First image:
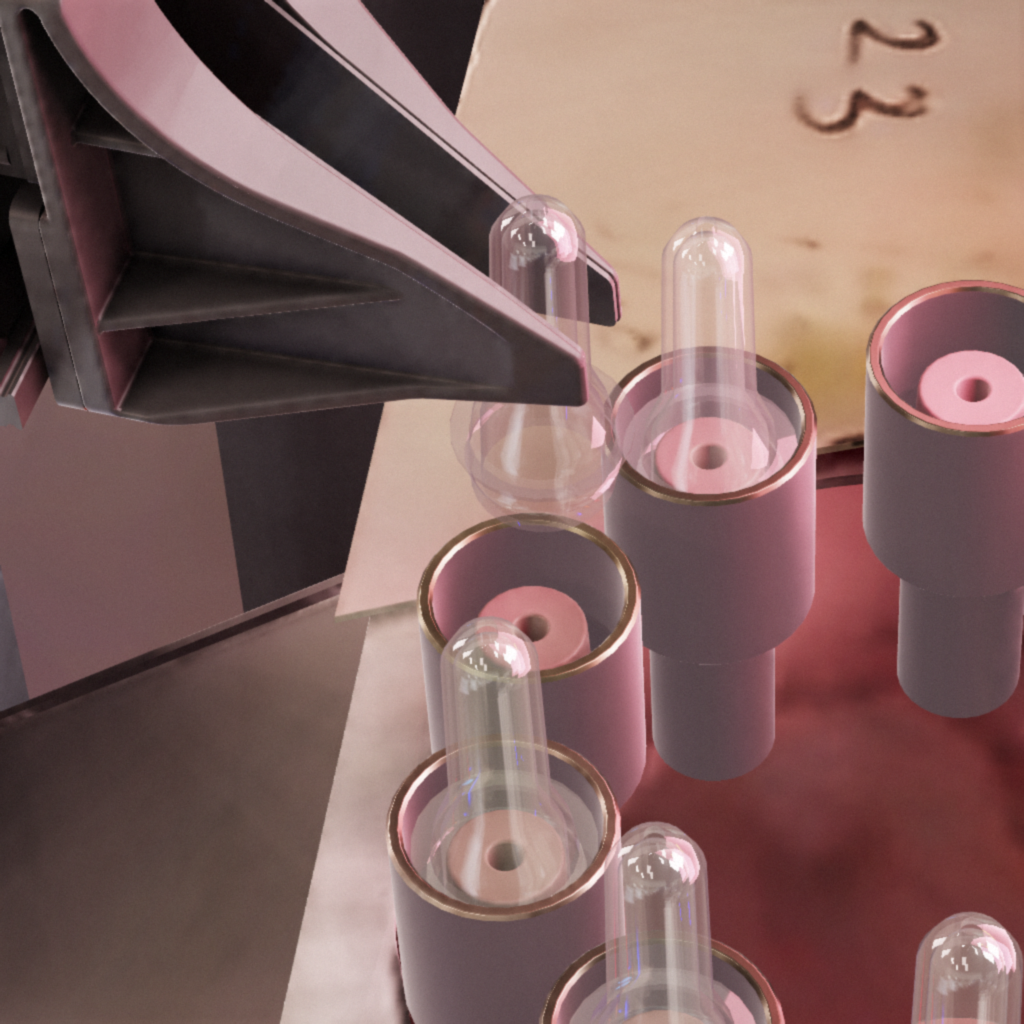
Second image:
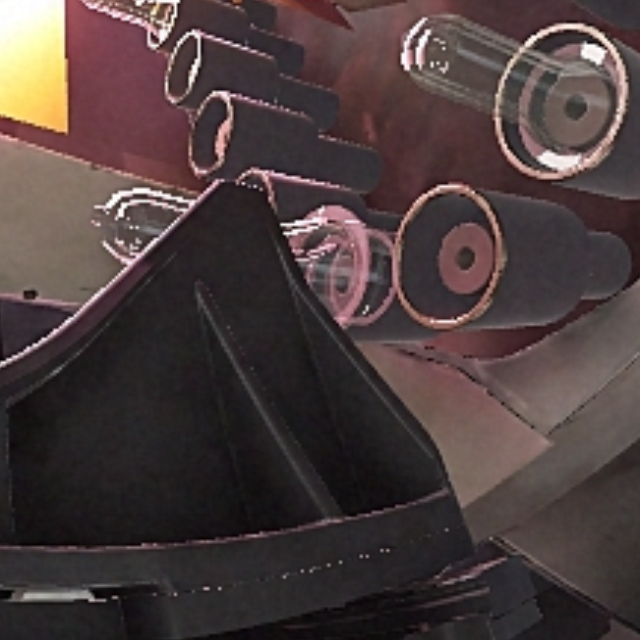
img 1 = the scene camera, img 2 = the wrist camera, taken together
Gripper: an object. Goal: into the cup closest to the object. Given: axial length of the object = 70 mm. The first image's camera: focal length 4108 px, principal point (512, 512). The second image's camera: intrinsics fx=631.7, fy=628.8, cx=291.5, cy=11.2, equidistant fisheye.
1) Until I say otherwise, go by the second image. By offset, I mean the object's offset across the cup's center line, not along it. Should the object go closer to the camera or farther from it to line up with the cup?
Closer
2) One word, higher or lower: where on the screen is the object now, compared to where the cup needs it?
lower
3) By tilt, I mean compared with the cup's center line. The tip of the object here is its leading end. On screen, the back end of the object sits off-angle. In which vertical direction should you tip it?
Down
